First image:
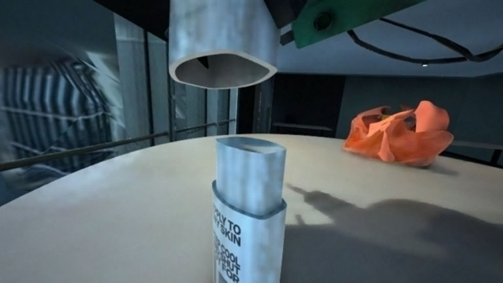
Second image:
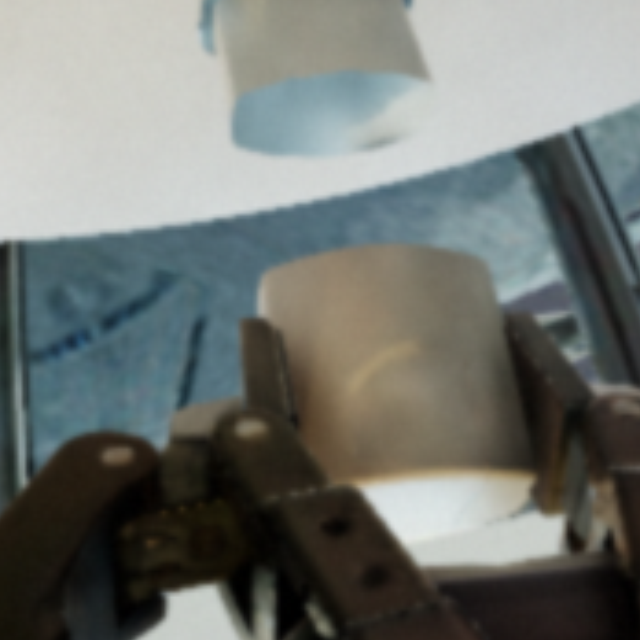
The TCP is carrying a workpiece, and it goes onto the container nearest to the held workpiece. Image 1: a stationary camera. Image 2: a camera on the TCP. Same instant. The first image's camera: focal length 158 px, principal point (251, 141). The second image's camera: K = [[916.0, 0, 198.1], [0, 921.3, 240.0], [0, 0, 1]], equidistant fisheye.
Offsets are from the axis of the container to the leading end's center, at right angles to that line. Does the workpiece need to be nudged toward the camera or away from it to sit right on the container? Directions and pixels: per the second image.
Toward it
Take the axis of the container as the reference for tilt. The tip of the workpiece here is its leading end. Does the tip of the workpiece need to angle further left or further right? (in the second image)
Further left
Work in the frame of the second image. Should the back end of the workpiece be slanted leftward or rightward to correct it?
It should be slanted rightward.
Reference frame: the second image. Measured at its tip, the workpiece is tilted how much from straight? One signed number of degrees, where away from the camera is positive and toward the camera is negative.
+7°
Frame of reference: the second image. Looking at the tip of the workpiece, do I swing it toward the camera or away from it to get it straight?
Toward
